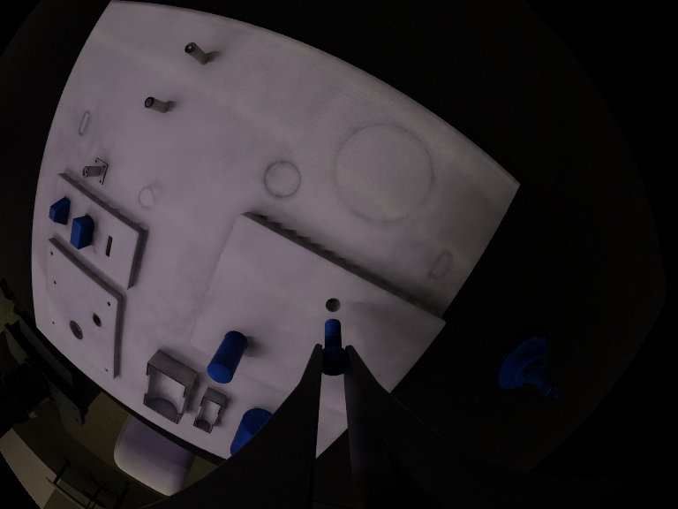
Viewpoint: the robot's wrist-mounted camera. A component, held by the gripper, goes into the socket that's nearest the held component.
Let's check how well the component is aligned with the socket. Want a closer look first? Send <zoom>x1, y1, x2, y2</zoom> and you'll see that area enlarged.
<zoom>250, 270, 380, 400</zoom>
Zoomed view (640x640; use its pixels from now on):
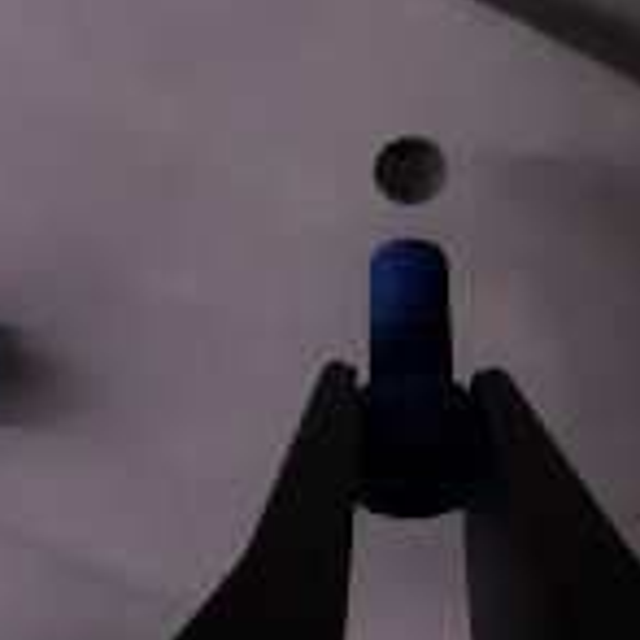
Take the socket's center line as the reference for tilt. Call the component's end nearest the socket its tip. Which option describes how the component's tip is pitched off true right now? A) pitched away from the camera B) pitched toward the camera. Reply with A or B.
B
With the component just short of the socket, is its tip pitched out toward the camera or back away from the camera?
Out toward the camera
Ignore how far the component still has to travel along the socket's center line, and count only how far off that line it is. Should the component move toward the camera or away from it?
away
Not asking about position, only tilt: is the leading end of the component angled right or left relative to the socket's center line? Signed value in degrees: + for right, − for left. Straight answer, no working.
1
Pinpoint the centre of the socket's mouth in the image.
(411, 171)
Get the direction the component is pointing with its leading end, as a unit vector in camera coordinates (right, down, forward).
[-0.02, -0.50, 0.86]
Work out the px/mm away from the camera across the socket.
7.2
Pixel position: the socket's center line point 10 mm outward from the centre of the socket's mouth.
(412, 209)
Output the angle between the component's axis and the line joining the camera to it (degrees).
45 degrees
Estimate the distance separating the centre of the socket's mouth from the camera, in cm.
16.6 cm
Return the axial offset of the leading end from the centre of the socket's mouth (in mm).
28.2 mm
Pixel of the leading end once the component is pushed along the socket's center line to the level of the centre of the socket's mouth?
(405, 147)
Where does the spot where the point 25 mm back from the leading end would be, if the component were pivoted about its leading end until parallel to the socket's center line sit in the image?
(412, 402)
